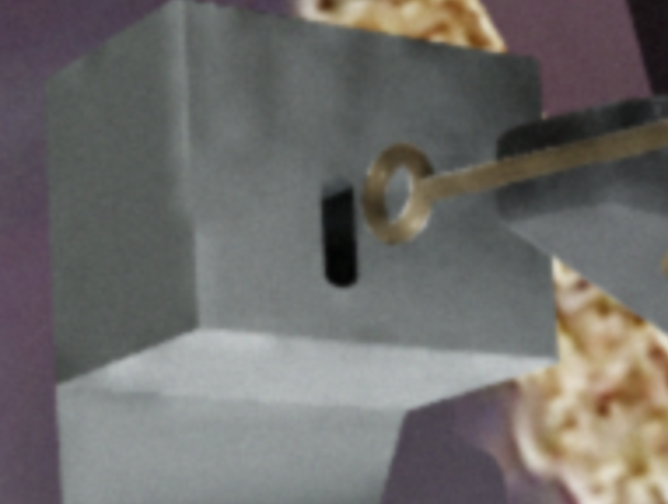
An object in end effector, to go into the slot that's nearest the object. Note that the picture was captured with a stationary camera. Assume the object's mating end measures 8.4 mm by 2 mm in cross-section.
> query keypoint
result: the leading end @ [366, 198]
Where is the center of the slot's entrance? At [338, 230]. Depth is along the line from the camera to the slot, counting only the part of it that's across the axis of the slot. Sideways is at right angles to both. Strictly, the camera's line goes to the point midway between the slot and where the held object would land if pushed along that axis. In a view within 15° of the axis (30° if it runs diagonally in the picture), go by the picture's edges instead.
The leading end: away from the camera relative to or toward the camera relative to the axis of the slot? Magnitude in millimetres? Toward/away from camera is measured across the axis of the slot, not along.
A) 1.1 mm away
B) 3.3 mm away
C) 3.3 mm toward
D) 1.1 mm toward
D
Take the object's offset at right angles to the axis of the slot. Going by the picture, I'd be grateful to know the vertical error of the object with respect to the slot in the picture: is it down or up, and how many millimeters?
Up, 1.5 mm
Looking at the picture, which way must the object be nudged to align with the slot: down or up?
Down
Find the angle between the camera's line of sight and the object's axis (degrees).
39 degrees
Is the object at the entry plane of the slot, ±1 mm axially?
No
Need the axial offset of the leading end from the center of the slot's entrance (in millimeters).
6.6 mm
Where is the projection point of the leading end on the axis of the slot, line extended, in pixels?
[383, 211]
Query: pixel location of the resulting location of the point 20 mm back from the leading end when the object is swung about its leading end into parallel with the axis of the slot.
[516, 132]
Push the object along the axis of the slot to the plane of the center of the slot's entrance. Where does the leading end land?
[321, 218]
